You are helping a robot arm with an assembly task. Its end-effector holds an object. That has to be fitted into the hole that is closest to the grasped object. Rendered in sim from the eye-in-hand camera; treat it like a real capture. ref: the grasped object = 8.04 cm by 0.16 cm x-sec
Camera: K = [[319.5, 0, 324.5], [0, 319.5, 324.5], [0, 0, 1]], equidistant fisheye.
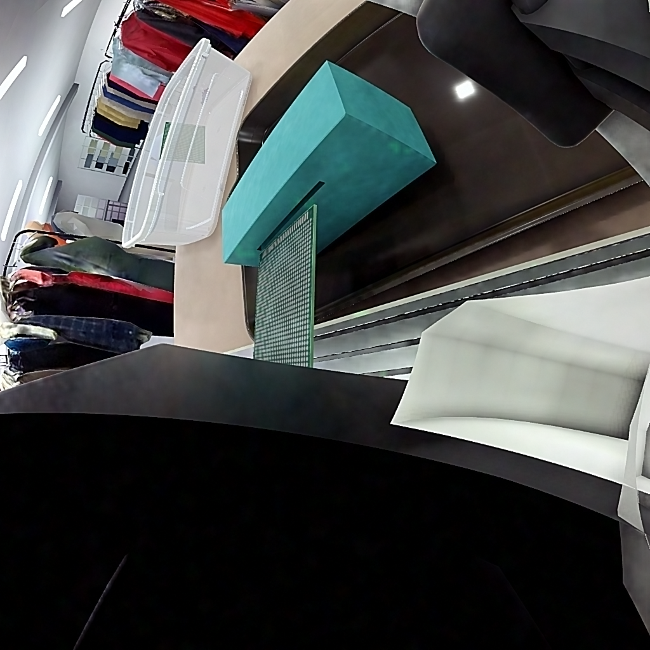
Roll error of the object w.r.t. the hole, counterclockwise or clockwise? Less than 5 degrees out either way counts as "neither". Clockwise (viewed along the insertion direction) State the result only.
neither
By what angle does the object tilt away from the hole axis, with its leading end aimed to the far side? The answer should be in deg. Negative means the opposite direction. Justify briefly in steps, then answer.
If it were straight, the object would be seen about 59° from end-on
It's seen about 64° from end-on
Its rear end leans 64 - 59 = 5° to the far side, so its leading end points to the near side
Final answer: -5
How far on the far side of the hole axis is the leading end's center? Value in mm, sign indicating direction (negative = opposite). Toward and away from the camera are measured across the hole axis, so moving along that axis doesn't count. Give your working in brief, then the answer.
Leading end at (283, 233), hole at (285, 220)
Gap along the axis ≈ 9.0 mm
Pushed straight in, it lands at (281, 221)
Its miss has a component of 0.4 px to the far side
Scale that way ≈ 0.85 px/mm
Offset = 0.4 / 0.85 = 0.5 mm
Final answer: 0.5
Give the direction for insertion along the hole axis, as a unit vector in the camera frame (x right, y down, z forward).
[-0.16, -0.96, 0.23]
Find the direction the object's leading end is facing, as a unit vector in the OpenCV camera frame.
[0.01, -0.99, 0.17]
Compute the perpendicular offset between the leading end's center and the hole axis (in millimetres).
2.5 mm
